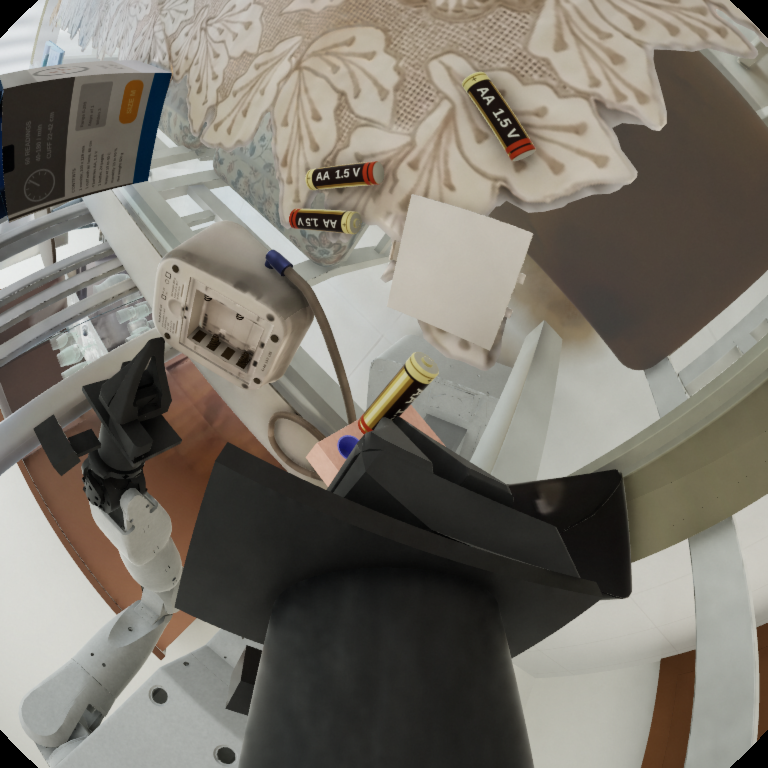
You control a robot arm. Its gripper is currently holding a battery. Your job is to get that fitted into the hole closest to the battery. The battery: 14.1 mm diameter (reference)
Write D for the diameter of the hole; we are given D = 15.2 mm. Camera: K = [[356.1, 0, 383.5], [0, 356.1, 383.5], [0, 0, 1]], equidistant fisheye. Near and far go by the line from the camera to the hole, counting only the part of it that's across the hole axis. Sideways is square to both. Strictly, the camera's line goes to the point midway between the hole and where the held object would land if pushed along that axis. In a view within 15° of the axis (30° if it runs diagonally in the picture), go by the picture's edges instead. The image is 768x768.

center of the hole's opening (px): (351, 448)
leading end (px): (369, 428)
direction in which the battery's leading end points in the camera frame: [-0.53, 0.65, 0.55]
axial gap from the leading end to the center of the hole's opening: 29.9 mm
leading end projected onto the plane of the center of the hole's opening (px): (344, 454)
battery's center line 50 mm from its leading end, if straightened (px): (425, 368)
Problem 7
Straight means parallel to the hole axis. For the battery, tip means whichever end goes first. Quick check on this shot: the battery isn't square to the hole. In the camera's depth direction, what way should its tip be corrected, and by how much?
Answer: Away from the camera, 7°
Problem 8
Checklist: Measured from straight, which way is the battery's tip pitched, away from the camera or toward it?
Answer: The tip is pitched 7° toward the camera.
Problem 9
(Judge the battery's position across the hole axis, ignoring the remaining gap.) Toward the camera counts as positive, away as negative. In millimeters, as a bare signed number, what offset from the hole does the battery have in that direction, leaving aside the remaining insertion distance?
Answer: 6.3
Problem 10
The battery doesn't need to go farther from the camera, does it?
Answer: Yes, it does.
